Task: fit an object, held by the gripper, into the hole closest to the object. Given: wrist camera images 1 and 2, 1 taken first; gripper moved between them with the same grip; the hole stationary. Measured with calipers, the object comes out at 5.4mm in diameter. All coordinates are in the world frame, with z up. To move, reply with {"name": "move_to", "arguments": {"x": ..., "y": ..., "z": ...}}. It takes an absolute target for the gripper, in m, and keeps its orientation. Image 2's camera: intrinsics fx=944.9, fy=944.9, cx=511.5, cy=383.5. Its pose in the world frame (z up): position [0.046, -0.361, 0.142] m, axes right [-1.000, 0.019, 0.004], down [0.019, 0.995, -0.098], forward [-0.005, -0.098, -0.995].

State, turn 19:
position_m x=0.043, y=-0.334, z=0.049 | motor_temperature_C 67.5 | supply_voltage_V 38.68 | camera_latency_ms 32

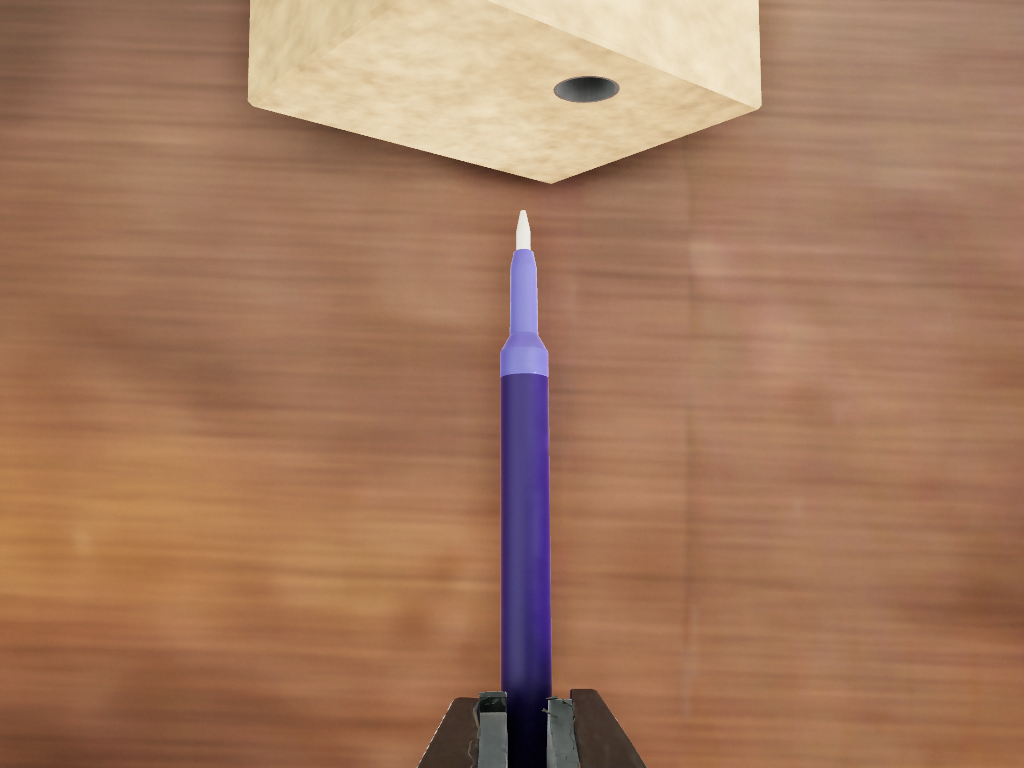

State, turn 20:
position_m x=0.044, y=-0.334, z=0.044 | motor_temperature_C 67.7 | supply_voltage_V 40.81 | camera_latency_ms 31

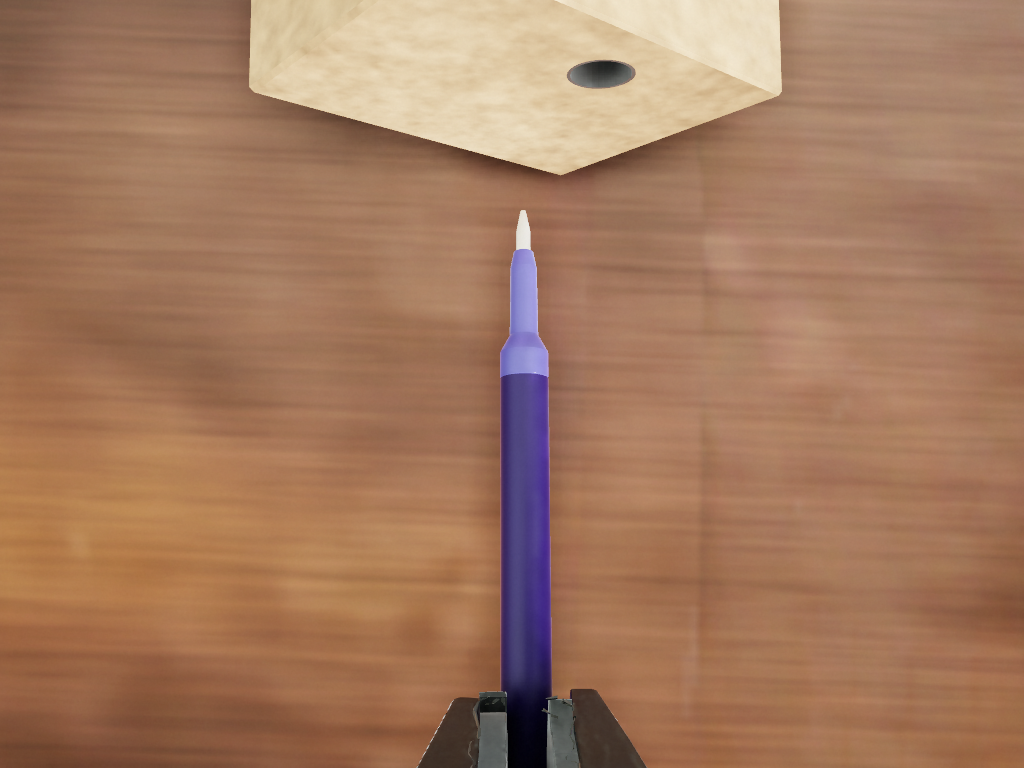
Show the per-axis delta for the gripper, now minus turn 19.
x=0.001, y=0.000, z=-0.005
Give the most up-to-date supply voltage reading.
40.81 V
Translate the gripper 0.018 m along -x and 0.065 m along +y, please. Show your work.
Now at x=0.044, y=-0.334, z=0.044
Move by x=-0.018, y=0.065, z=0.000
x: 0.044 - 0.018 = 0.026
y: -0.334 + 0.065 = -0.269
z: 0.044 + 0.000 = 0.044
Answer: {"name": "move_to", "arguments": {"x": 0.026, "y": -0.269, "z": 0.044}}
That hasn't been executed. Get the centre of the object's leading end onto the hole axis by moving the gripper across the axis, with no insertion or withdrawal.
{"name": "move_to", "arguments": {"x": 0.035, "y": -0.334, "z": 0.046}}
